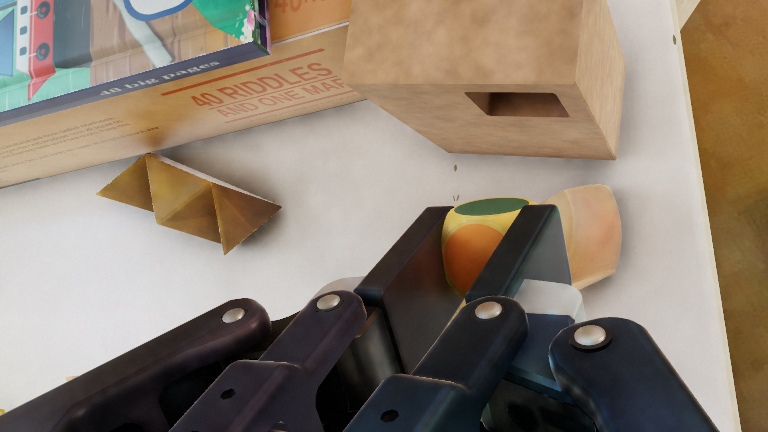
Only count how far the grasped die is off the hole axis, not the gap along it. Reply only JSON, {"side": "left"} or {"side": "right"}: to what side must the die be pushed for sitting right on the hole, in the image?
{"side": "right"}

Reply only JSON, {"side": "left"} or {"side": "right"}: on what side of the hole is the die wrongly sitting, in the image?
{"side": "left"}

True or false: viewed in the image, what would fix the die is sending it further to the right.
True

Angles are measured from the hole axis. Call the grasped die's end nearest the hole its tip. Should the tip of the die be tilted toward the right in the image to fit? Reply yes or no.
yes

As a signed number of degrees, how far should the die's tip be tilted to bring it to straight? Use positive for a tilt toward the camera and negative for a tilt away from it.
-20°

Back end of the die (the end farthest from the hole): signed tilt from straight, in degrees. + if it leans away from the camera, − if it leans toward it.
20°

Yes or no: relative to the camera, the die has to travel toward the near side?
No

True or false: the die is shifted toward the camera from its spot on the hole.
True

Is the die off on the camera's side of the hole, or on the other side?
the camera's side
